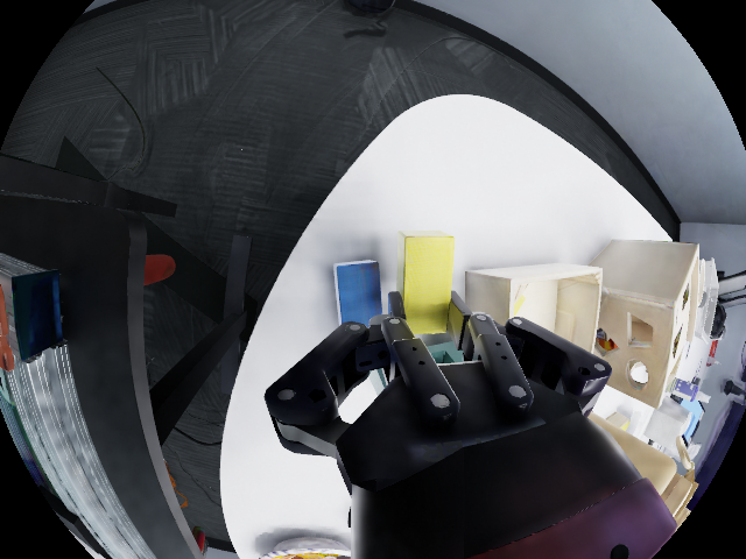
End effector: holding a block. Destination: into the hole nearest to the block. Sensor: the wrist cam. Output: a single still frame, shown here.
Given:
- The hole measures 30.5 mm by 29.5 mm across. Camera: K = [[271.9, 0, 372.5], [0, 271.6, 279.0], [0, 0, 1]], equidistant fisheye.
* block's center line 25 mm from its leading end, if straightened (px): (422, 289)
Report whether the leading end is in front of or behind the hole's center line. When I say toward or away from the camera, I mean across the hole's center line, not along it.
behind
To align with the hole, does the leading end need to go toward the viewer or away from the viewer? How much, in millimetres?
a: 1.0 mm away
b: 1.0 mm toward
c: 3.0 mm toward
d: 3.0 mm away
c
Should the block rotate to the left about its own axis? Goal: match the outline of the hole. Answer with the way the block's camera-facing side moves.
no
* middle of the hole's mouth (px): (434, 365)
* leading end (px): (420, 324)
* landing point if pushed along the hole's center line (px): (417, 361)
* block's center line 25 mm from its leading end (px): (422, 288)
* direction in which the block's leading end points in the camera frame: [0.01, 0.96, 0.30]
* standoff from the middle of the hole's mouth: 30.6 mm
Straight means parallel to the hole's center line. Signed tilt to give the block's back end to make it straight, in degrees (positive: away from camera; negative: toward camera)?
-3.6°
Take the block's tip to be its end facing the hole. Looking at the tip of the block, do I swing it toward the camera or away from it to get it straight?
Away
